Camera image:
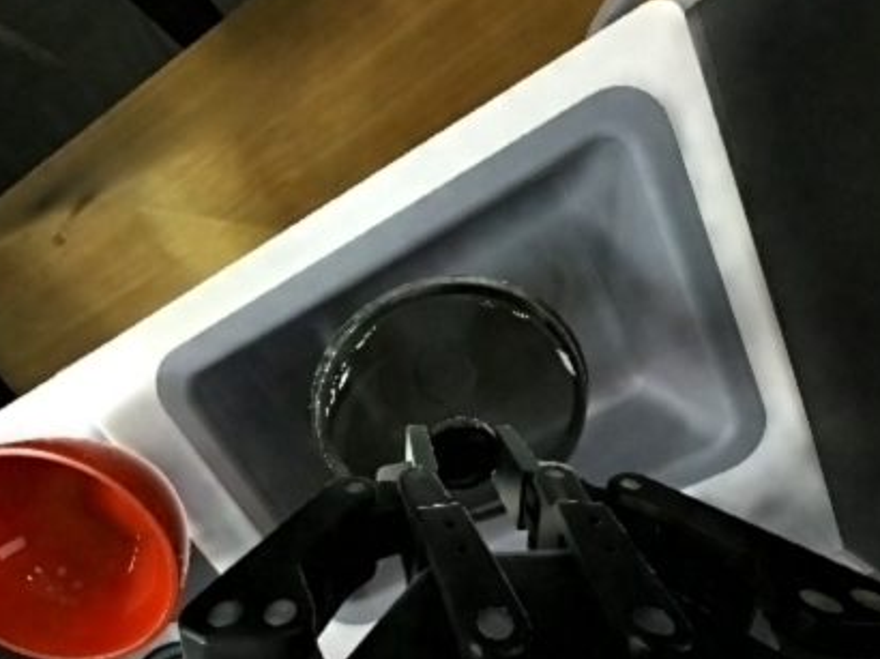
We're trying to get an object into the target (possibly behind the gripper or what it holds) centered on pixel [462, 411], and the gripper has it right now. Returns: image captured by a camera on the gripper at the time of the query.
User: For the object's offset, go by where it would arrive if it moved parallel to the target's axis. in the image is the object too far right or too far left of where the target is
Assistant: too far left
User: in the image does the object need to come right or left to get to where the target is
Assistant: right
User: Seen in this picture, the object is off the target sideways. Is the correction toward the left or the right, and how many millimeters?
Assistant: Toward the right, 6 mm
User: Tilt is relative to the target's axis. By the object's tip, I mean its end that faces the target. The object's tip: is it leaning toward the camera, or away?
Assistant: toward
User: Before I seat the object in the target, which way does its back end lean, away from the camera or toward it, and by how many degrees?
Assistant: Away from the camera, by 9 degrees.
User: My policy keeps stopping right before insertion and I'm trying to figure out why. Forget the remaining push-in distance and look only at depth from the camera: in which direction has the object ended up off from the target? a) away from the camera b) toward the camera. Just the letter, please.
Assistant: b
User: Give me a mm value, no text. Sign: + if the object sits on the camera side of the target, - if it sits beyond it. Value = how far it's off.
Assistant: 9
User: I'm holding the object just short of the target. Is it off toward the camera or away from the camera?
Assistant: It's off toward the camera.
